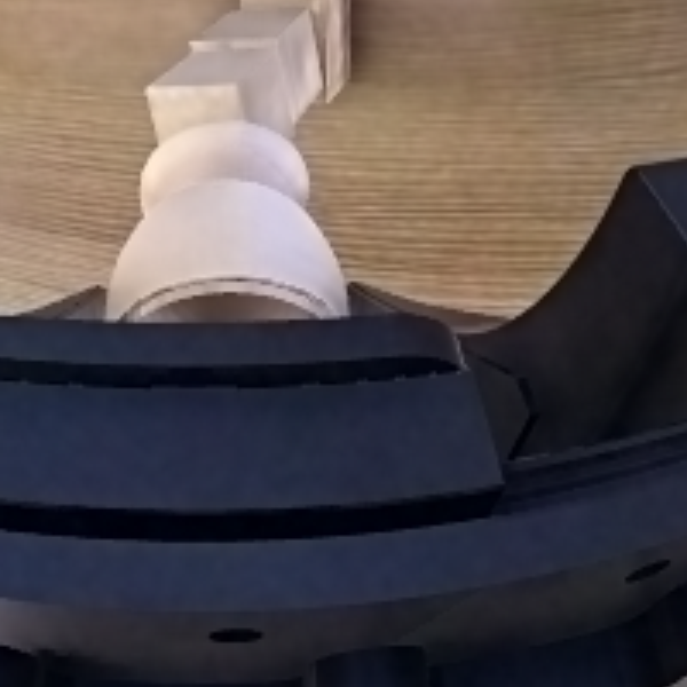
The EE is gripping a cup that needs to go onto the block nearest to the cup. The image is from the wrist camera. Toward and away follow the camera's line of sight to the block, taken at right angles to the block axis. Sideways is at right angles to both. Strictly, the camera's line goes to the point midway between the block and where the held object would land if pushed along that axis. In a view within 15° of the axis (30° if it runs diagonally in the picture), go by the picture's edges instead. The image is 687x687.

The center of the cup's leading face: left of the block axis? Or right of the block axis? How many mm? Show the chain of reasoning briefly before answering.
Leading end at (224, 189), block at (199, 136)
Gap along the axis ≈ 20.9 mm
Pushed straight on, it lands at (257, 150)
Its miss has a component of 52.1 px right
Scale that way ≈ 3.69 px/mm
Offset = 52.1 / 3.69 = 14.1 mm
=> right, 14.1 mm
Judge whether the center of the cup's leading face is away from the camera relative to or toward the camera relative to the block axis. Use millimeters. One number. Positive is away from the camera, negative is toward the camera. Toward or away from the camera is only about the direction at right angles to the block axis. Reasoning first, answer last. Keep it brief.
Leading end at (224, 189), block at (199, 136)
Gap along the axis ≈ 20.9 mm
Pushed straight on, it lands at (257, 150)
Its miss has a component of 28.7 px toward the camera
Scale that way ≈ 2.93 px/mm
Offset = 28.7 / 2.93 = 9.8 mm
=> -9.8
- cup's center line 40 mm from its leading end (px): (226, 301)
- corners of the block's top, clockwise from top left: (141, 88), (235, 85), (258, 184), (166, 181)
